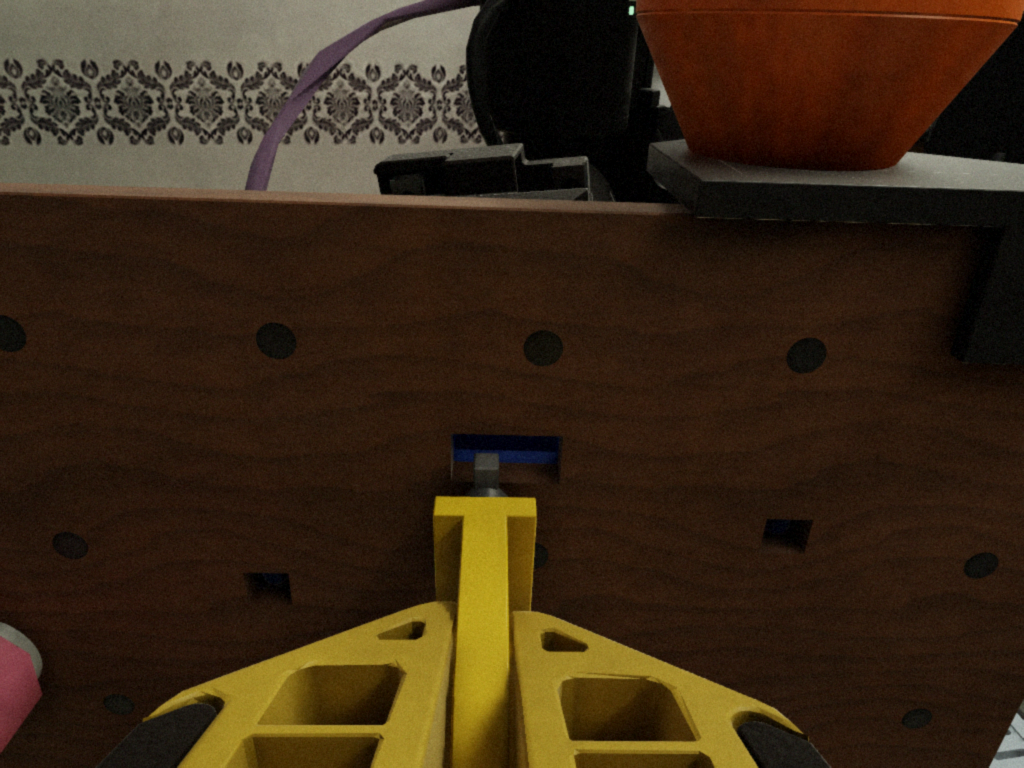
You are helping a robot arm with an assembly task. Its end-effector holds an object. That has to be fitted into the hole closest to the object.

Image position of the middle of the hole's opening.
(506, 459)
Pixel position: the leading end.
(485, 490)
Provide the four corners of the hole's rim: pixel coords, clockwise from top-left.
(451, 434), (562, 437), (559, 482), (451, 480)
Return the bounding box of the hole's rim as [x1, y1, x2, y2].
[451, 434, 562, 482]
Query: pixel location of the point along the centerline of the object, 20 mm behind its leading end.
(483, 584)
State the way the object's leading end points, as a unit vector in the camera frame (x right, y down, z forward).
[-0.02, -0.54, 0.84]
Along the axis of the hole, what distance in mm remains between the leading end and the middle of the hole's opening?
1.5 mm
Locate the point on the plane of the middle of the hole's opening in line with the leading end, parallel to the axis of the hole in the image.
(486, 485)
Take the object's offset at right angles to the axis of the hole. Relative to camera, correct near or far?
Near
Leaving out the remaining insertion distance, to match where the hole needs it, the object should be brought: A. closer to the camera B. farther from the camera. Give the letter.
A
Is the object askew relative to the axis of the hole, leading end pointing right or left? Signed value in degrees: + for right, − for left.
-1
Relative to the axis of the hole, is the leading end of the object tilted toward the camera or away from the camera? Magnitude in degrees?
6° toward
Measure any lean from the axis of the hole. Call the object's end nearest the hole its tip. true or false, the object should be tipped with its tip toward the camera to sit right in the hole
false
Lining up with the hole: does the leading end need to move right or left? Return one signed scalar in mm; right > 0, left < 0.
+3.2
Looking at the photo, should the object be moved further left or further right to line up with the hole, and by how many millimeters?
Further right, 3.2 mm
